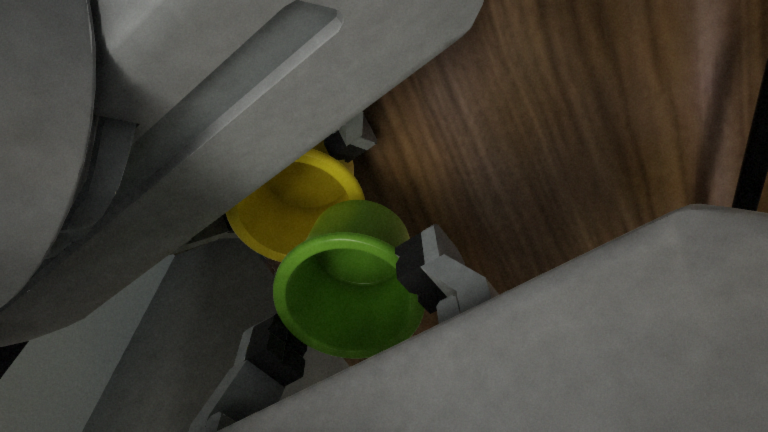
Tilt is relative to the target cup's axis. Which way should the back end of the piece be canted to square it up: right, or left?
It should be canted right.
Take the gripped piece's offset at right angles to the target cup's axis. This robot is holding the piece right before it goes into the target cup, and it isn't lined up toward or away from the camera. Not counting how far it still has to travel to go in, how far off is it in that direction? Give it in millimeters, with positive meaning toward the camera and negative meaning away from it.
-7.4 mm
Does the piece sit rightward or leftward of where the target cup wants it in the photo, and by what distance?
Rightward, 27.0 mm
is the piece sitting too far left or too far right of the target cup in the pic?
too far right
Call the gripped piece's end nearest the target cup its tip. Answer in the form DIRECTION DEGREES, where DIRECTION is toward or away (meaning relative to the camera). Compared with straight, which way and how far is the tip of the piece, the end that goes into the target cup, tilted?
away 6
